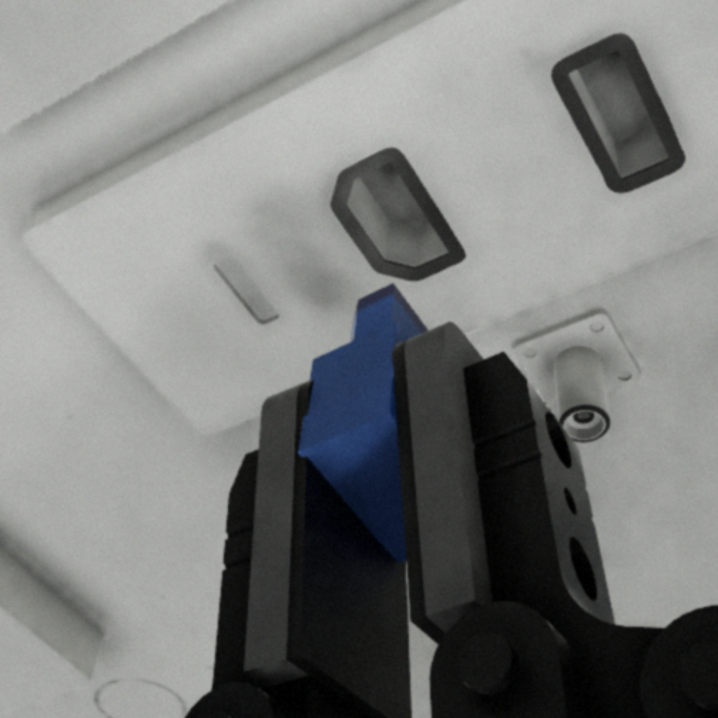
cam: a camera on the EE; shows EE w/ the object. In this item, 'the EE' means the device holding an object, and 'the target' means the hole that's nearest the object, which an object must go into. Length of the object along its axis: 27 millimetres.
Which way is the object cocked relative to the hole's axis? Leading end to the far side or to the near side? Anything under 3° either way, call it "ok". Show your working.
If it were straight, the object would be seen about 40° from end-on
It's seen about 39° from end-on
Its back end leans 40 - 39 = 1° to the near side, so its leading end points to the far side
Answer: ok
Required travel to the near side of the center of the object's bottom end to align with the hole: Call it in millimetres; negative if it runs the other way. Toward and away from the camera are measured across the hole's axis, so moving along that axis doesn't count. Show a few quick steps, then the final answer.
Leading end at (403, 342), hole at (393, 221)
Gap along the axis ≈ 31.5 mm
Pushed straight in, it lands at (412, 209)
Its miss has a component of 14.2 px to the near side
Scale that way ≈ 5.55 px/mm
Offset = 14.2 / 5.55 = 2.6 mm
Answer: -2.6
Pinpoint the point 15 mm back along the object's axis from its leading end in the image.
(398, 421)
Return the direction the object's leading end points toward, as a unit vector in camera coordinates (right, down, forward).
[0.06, -0.65, 0.76]
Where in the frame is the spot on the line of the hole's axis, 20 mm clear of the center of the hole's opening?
(386, 302)
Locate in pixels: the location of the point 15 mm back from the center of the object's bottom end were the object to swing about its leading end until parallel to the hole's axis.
(398, 422)
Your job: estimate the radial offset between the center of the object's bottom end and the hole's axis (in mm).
3.7
